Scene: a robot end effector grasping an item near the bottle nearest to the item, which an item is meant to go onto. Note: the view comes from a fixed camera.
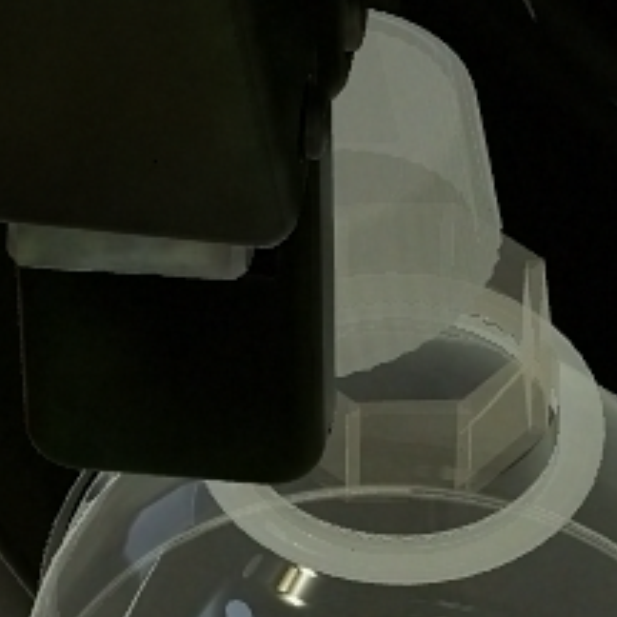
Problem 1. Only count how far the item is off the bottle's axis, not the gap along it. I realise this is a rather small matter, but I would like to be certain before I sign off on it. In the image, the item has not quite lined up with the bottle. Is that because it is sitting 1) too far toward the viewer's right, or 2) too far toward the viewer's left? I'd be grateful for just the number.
2
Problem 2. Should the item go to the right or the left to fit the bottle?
It should go to the right.
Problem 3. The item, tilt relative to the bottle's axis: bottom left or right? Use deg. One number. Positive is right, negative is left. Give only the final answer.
9.2
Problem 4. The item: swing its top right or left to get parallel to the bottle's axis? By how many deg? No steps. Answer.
9.2 degrees right
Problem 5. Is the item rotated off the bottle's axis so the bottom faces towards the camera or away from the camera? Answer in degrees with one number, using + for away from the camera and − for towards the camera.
-5.8
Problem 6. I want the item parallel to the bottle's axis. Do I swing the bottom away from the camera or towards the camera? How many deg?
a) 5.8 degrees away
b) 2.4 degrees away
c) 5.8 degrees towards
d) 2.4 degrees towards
a
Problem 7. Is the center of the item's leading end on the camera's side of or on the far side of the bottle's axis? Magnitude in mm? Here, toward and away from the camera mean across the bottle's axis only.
0 mm
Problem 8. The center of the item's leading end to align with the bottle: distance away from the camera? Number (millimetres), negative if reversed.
0
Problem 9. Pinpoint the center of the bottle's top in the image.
[402, 305]
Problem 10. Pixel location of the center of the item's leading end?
[309, 256]
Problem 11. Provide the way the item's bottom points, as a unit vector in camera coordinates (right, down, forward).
[0.13, 0.75, 0.65]
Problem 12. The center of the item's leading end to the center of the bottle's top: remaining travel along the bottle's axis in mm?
5 mm
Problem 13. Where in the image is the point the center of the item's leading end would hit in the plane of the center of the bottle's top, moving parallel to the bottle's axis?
[309, 303]
